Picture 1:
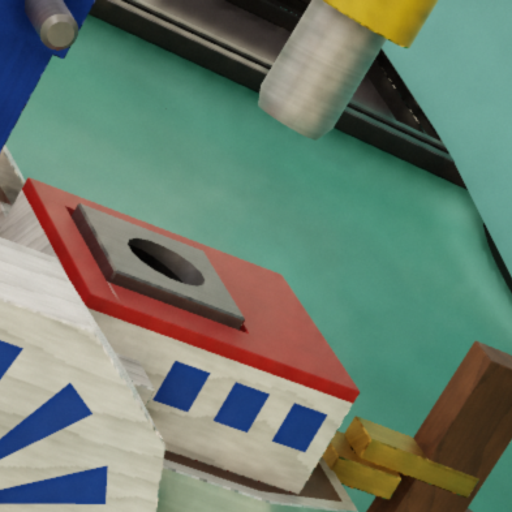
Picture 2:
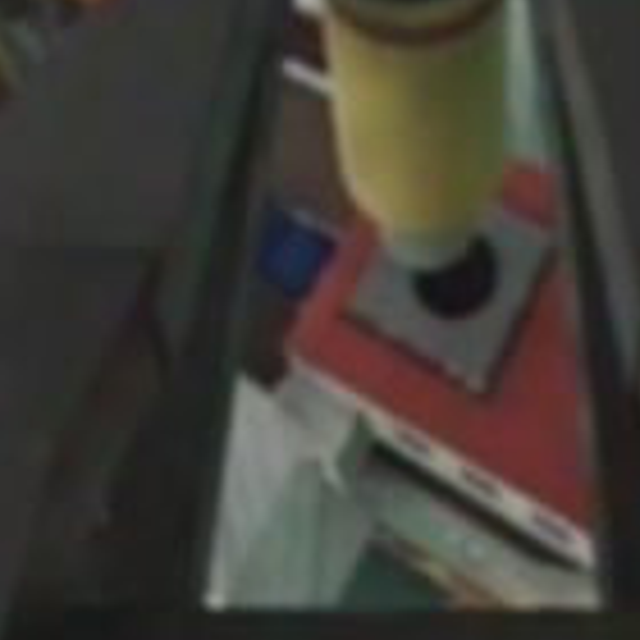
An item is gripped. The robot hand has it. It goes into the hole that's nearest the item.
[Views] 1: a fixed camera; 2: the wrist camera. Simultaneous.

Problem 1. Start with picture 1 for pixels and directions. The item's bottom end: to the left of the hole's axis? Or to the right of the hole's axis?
right
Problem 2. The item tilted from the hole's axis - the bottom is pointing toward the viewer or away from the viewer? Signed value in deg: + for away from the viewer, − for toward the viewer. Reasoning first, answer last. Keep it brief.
Bottom at (287, 122)
20 mm back along its center line: (349, 19)
If it were straight, that would be at (346, 20)
The difference has a component of 2.8 px away from the viewer
At about 1.13 px/mm, that's 2.8 / 1.13 = 2.5 mm
Its upper end leans asin(2.5 / 20) = 7° that way, so its bottom points toward the viewer
Answer: -7
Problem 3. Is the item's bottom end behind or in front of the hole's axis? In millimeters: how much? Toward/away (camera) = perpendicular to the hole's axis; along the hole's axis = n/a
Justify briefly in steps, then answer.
Picture 1: bottom at (287, 122), hole at (166, 261)
Picture 2: bottom at (428, 228), hole at (455, 271)
Let g be the gap along the axis, d the offset away from picture 1's camera, and s the offset to the right in picture 1
s ≈ 6.1 mm
In picture 1 it looks 30.3 mm out along the axis: 0.96 g + 0.3 d = 30.3
In picture 2 it looks -1.7 mm across the axis (right is positive): 0.96 d + 0.27 s = -1.7
Solving: g = 32.7 mm, d = -3.5 mm
Answer: 3.5 mm in front
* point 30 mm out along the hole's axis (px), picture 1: (250, 114)
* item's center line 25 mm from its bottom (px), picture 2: (423, 134)
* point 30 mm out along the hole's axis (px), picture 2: (429, 187)
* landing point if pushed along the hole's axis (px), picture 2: (458, 317)
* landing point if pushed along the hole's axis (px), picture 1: (194, 284)
